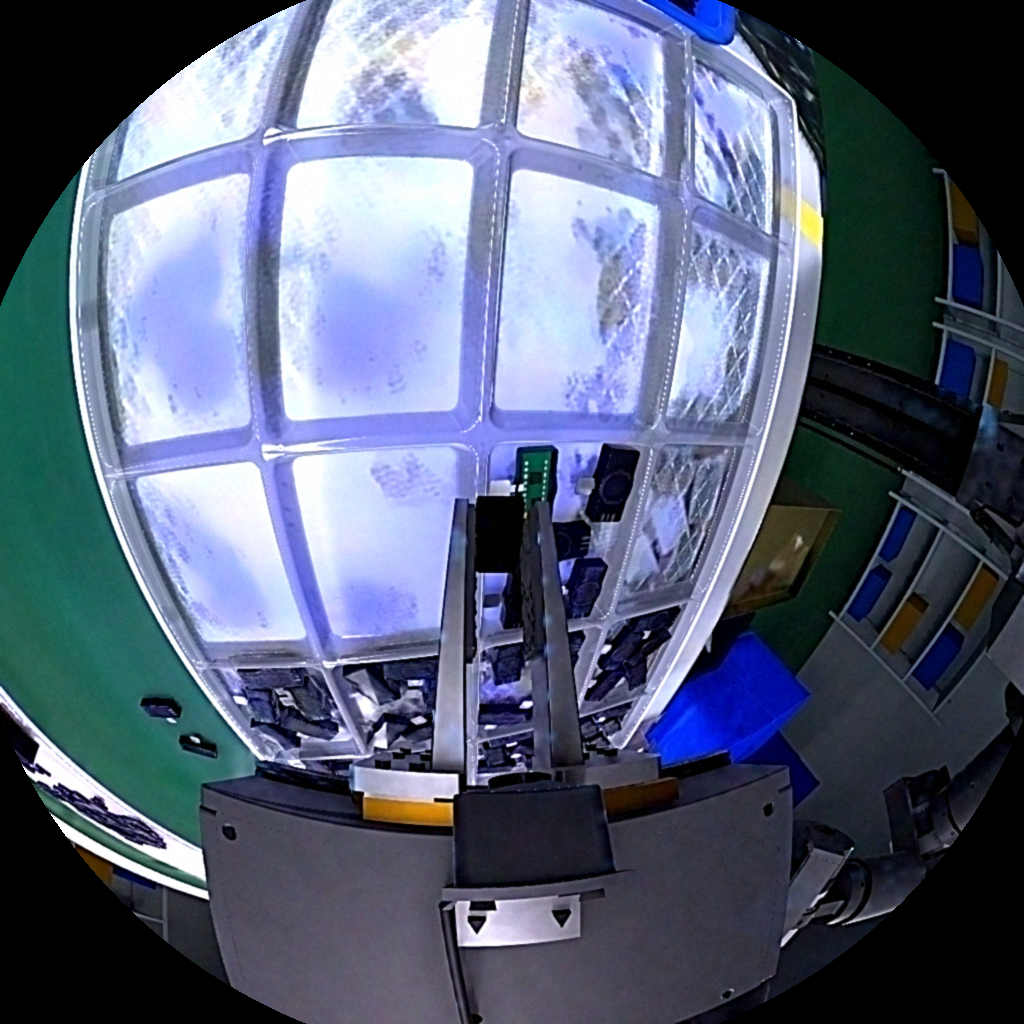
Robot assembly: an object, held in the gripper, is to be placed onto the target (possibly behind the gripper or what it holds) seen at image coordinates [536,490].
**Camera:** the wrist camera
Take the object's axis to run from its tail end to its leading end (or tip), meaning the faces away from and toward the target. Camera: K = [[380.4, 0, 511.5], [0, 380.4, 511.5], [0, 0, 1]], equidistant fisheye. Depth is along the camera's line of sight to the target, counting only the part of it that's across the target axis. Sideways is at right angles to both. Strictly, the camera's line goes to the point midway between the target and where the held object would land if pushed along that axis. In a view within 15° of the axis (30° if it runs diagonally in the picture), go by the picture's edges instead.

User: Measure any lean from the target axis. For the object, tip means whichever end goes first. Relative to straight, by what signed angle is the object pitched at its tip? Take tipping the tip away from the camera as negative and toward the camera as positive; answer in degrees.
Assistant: +2°

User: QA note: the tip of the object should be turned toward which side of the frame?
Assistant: Left

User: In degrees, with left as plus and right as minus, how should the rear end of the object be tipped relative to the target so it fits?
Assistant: -16°

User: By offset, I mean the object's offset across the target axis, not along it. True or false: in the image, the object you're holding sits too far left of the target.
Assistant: True

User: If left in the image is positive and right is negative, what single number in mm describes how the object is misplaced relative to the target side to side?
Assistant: +20.2 mm
